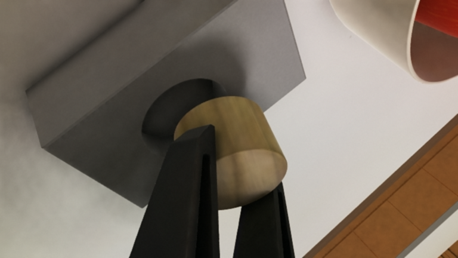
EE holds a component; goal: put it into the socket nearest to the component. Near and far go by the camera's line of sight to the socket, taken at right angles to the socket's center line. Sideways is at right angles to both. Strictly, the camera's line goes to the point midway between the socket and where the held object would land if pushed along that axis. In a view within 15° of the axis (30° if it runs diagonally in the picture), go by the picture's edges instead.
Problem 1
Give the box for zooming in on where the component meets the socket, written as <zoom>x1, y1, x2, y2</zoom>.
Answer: <zoom>110, 20, 340, 250</zoom>
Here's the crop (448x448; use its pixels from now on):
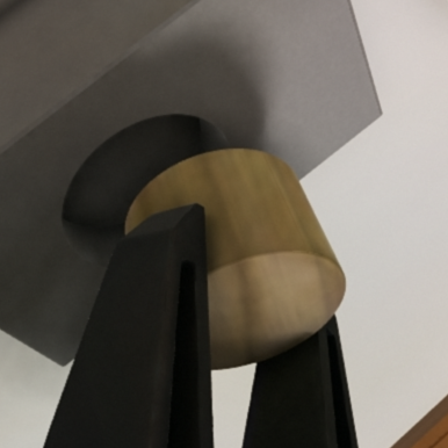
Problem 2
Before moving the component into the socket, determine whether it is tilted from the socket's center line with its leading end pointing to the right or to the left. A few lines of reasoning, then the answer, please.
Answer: Leading end at (214, 214)
20 mm back along its center line: (248, 309)
If it were straight, that would be at (278, 292)
The difference has a component of 33.7 px to the left
At about 6.46 px/mm, that's 33.7 / 6.46 = 5.2 mm
Its rear end leans asin(5.2 / 20) = 15° that way, so its leading end points to the right
=> right
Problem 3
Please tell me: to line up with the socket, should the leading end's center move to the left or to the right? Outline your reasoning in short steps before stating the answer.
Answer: Leading end at (214, 214), socket at (152, 195)
Gap along the axis ≈ 11.9 mm
Pushed straight in, it lands at (182, 175)
Its miss has a component of 35.8 px to the right
Scale that way ≈ 5.46 px/mm
Offset = 35.8 / 5.46 = 6.6 mm
=> left
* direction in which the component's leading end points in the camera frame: [-0.28, -0.73, 0.62]
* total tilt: 15°
